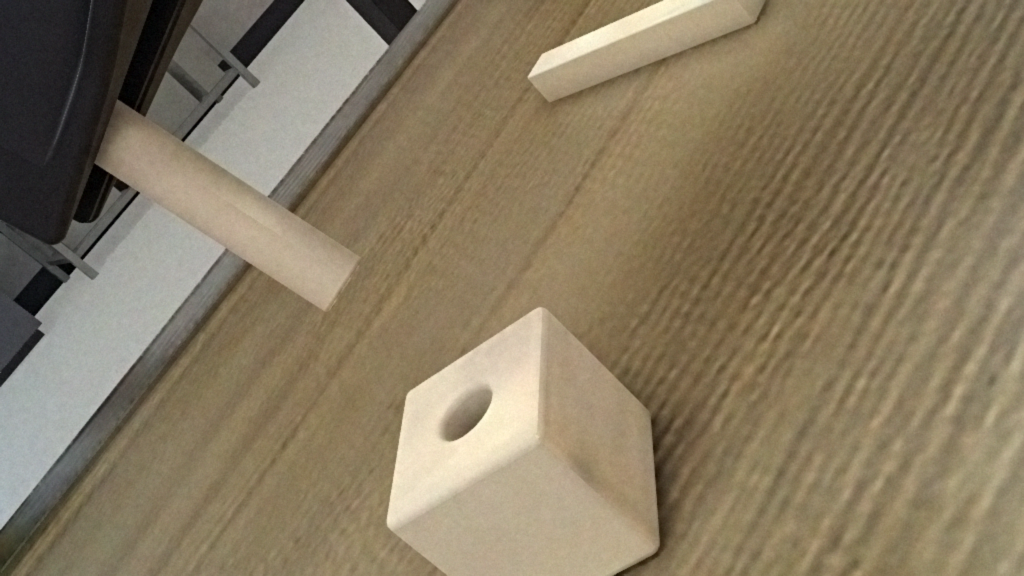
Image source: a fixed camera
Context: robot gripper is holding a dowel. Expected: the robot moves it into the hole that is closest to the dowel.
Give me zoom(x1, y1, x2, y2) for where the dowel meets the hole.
zoom(80, 0, 590, 510)
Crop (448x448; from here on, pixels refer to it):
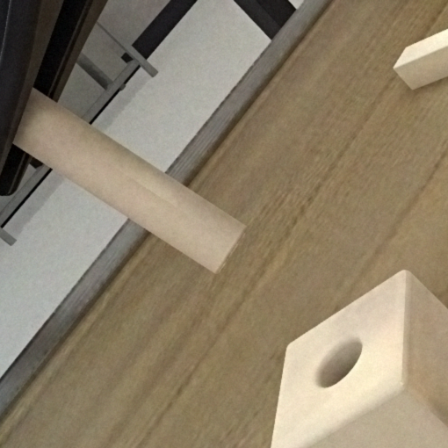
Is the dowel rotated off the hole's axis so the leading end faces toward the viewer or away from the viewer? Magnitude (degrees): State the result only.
toward, 20.8°
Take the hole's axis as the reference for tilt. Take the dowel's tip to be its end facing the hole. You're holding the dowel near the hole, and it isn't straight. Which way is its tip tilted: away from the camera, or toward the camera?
toward
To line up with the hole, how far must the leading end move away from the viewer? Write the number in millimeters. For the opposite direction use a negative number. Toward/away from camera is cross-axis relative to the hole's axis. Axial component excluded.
0.6
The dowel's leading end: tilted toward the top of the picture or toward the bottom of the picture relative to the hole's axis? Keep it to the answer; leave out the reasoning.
up
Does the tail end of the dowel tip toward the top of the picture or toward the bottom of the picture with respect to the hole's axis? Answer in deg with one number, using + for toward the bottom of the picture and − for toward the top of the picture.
9.2
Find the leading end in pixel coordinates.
(233, 251)
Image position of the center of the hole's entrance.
(337, 360)
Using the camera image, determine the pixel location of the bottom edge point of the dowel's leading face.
(217, 275)
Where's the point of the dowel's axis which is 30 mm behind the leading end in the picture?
(68, 144)
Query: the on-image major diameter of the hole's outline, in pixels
61 px
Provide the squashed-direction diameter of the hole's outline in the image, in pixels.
28 px
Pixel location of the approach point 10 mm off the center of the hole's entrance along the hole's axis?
(296, 324)
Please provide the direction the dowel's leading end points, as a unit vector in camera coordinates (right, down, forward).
[0.83, 0.55, 0.09]
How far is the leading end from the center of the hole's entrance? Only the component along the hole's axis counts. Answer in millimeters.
26.8 mm
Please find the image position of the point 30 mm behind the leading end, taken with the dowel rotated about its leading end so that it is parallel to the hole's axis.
(86, 118)
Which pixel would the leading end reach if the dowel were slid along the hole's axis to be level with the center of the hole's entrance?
(345, 353)
